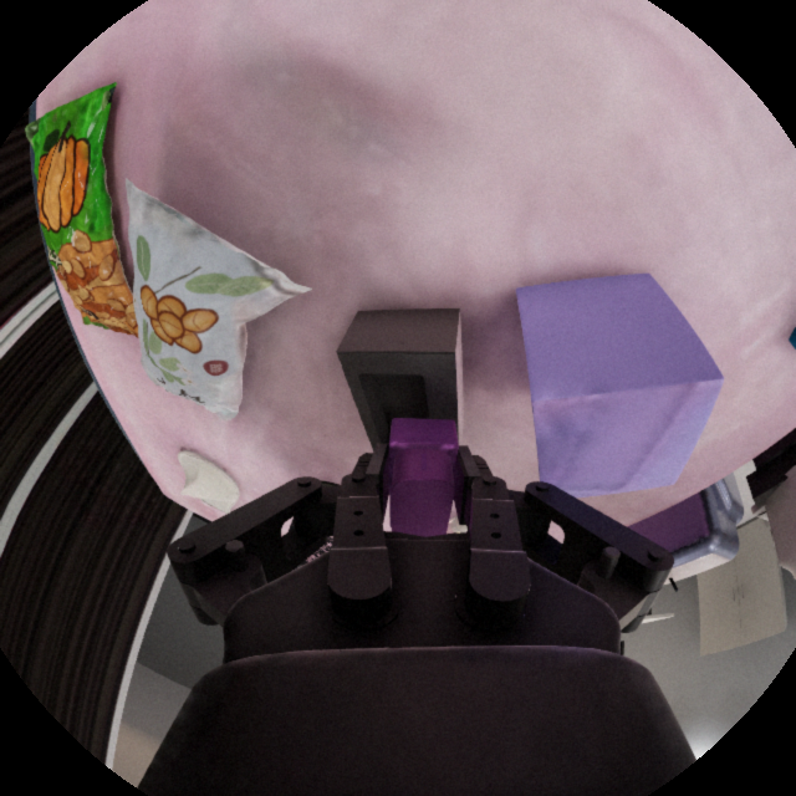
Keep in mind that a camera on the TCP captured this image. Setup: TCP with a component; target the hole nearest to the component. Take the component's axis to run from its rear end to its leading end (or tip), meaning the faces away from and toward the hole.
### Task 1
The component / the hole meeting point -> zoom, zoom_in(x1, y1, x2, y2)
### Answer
zoom_in(310, 350, 550, 590)
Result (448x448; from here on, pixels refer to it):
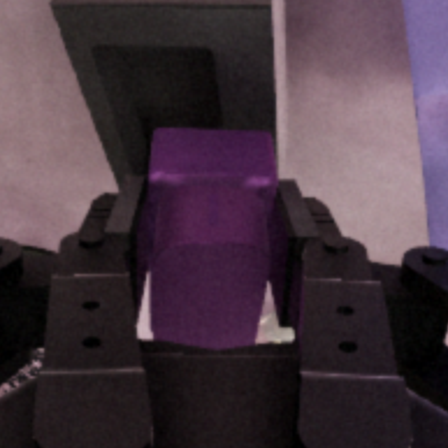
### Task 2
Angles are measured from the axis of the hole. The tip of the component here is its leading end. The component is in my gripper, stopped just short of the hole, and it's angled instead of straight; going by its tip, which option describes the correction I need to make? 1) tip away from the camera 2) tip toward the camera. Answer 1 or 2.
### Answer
2
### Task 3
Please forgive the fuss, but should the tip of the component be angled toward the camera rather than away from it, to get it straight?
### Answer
Yes
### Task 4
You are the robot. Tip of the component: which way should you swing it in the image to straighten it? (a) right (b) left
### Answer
a
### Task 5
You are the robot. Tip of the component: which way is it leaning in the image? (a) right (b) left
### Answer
b
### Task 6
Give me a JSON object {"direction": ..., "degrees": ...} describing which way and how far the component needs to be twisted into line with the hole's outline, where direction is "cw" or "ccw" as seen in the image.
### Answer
{"direction": "ccw", "degrees": 7.7}
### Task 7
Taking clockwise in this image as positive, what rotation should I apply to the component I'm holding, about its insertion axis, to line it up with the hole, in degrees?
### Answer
-7.7°
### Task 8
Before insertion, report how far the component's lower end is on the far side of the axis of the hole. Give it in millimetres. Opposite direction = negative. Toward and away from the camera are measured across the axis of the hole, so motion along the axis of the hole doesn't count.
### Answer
14.3
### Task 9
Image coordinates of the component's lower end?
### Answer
(206, 220)
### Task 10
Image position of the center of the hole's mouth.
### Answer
(169, 129)
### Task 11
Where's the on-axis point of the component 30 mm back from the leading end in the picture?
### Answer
(206, 303)
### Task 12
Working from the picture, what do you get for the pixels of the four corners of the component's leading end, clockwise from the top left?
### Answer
(153, 126), (272, 130), (248, 292), (153, 288)
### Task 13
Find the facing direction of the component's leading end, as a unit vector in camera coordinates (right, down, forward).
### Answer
[0.05, -0.52, 0.85]
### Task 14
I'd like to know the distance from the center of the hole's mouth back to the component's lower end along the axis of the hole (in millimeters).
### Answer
17.5 mm
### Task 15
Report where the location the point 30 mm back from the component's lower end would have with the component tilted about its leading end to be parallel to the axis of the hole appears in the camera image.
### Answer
(187, 318)
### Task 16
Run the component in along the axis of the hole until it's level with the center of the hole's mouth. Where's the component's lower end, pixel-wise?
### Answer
(216, 169)
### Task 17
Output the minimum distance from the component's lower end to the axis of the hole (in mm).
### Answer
21.2 mm
